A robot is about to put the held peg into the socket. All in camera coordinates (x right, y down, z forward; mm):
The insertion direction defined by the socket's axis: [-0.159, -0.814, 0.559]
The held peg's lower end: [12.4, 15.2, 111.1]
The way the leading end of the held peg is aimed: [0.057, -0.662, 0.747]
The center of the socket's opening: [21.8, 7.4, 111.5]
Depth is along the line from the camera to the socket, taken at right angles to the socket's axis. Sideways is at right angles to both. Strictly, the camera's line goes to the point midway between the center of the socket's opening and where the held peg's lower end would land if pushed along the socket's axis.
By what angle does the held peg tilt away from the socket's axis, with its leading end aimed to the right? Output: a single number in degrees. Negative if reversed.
8

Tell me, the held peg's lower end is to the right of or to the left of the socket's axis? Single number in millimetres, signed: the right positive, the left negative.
-11.0

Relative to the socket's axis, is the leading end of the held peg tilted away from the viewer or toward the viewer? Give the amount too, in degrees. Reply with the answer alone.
17° away

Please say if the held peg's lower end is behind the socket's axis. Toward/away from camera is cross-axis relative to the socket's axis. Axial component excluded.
Yes
